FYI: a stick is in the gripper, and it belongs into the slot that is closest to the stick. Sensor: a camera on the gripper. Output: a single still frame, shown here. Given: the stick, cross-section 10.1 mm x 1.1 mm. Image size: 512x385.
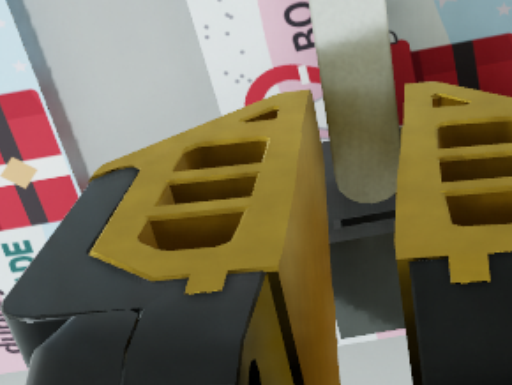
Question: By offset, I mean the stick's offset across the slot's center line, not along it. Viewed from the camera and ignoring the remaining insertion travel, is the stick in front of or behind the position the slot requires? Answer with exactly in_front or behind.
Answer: in_front
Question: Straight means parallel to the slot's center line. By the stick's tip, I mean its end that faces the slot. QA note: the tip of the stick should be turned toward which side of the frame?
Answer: Right
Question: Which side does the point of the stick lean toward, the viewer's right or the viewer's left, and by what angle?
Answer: The viewer's left, 4.3°
